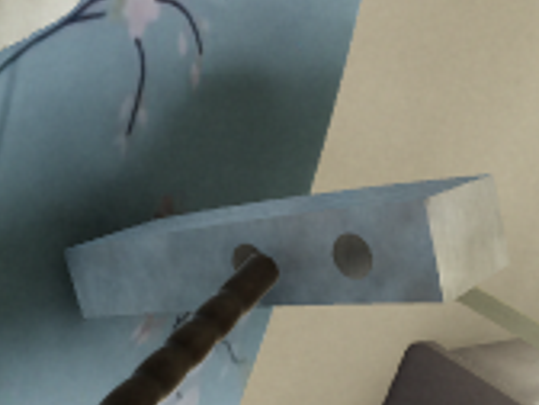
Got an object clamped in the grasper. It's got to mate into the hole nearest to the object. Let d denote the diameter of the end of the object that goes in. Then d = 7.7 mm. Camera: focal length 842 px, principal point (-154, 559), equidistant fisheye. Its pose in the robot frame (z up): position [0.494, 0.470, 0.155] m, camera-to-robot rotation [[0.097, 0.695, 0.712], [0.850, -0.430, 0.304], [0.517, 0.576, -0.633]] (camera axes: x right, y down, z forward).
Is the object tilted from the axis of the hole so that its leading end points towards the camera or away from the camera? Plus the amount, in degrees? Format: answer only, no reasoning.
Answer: 5° away

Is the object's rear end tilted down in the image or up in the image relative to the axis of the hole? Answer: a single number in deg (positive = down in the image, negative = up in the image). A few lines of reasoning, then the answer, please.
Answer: Leading end at (264, 268)
30 mm back along its center line: (201, 332)
If it were straight, that would be at (177, 304)
The difference has a component of 34.8 px down in the image
At about 5.29 px/mm, that's 34.8 / 5.29 = 6.6 mm
Its rear end leans asin(6.6 / 30) = 13° that way, so its leading end points up in the image
Final answer: 13

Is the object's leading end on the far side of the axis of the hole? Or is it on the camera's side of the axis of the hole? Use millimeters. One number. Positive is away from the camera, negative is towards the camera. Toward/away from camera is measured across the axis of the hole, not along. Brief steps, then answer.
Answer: Leading end at (264, 268), hole at (249, 264)
Gap along the axis ≈ 3.6 mm
Pushed straight in, it lands at (273, 264)
Its miss has a component of 22.5 px towards the camera
Scale that way ≈ 3.42 px/mm
Offset = 22.5 / 3.42 = 6.6 mm
Final answer: -6.6

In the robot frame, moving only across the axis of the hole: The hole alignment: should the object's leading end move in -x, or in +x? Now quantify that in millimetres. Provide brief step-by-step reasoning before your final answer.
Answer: Move down in the image ≈ -2.0 mm, along [0.76, 0.01, 0.66]
Move away from the camera ≈ 6.6 mm, along [0.66, 0.00, -0.76]
x: -2.0 × 0.76 + 6.6 × 0.66 = 2.8 mm
Final answer: 2.8 mm +x

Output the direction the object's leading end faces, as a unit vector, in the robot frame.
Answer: [-0.12, 0.97, -0.20]

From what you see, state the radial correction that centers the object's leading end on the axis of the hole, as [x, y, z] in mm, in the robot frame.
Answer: [2.8, 0.0, -6.3]

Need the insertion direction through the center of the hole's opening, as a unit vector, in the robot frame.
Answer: [-0.01, 1.00, 0.00]
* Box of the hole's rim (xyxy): [232, 243, 266, 285]
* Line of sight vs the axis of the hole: 39°
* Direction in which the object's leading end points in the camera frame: [0.71, -0.62, 0.34]
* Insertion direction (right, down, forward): [0.85, -0.43, 0.30]
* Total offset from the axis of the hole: 6.9 mm
